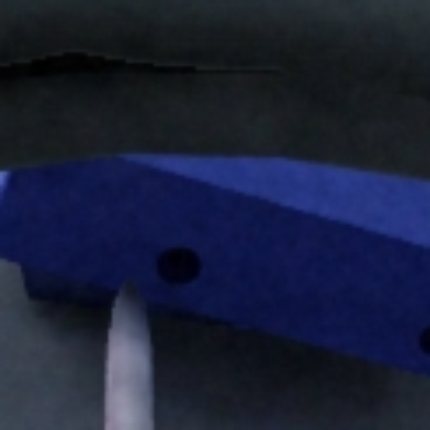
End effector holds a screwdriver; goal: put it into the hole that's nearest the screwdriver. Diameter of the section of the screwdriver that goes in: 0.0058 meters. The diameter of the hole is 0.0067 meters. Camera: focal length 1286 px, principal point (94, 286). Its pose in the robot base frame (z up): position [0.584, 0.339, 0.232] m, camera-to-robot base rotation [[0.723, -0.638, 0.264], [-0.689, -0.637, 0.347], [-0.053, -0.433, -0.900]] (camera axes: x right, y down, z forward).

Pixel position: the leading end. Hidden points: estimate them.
(129, 282)

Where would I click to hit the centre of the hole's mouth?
(178, 266)

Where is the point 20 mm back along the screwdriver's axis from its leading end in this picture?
(130, 365)

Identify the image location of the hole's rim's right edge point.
(201, 265)

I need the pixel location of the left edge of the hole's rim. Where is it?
(155, 266)

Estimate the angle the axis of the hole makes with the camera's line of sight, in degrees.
35

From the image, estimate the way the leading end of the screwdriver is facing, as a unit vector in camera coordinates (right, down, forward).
[0.02, -0.54, 0.84]

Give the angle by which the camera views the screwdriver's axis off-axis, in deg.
32

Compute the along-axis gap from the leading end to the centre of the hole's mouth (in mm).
7.5

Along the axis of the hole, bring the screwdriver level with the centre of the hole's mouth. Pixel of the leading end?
(129, 252)

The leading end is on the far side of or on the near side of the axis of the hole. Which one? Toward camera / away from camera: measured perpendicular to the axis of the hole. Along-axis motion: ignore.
near side

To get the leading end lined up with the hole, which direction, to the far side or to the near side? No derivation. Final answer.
far side

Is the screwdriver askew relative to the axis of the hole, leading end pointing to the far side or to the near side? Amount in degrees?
4 degrees to the far side

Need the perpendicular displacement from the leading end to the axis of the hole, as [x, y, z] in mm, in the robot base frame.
[4.3, -5.8, -2.3]

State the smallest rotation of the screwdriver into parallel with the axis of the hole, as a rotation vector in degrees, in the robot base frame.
[2, -3, 0]

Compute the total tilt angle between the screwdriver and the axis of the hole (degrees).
4
